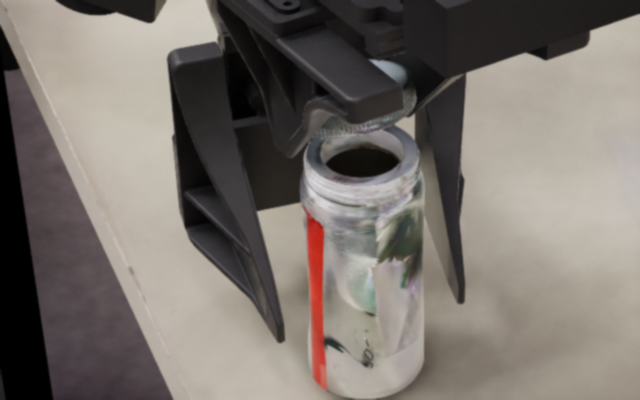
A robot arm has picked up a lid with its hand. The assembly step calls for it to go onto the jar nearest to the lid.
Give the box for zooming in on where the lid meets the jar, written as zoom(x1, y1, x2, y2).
zoom(260, 0, 520, 260)
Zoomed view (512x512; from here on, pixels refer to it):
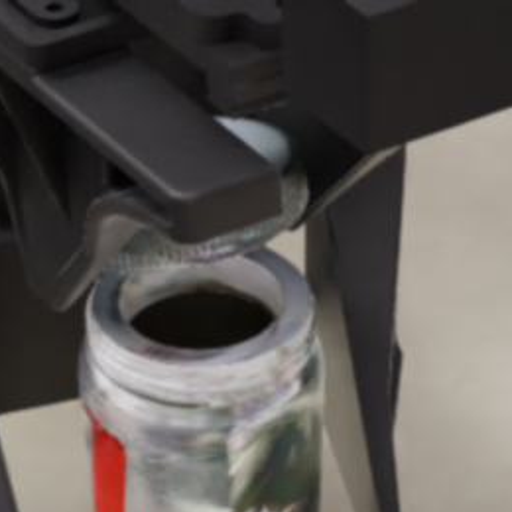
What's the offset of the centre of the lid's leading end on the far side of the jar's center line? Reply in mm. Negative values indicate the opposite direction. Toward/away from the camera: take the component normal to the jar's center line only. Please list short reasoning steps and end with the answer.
Leading end at (178, 216), jar at (201, 299)
Gap along the axis ≈ 15.0 mm
Pushed straight on, it lands at (180, 276)
Its miss has a component of 23.4 px away from the camera
Scale that way ≈ 2.98 px/mm
Offset = 23.4 / 2.98 = 7.9 mm
Answer: 7.9
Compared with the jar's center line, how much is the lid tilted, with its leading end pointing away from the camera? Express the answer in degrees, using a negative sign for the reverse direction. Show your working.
If it were straight, the lid would be seen about 54° from end-on
It's seen about 66° from end-on
Its back end leans 66 - 54 = 12° away from the camera, so its leading end points toward the camera
Answer: -12
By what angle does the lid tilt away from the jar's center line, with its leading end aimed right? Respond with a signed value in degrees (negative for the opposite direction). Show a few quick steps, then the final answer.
Leading end at (178, 216)
10 mm back along its center line: (170, 171)
If it were straight, that would be at (177, 175)
The difference has a component of 6.8 px left
At about 5.03 px/mm, that's 6.8 / 5.03 = 1.4 mm
Its back end leans asin(1.4 / 10) = 8° that way, so its leading end points right
Answer: 8
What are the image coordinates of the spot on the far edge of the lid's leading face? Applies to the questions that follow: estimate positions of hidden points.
(181, 163)
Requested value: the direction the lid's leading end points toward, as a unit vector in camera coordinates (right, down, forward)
[0.16, 0.88, 0.44]
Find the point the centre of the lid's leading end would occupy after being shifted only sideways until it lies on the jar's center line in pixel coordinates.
(199, 239)
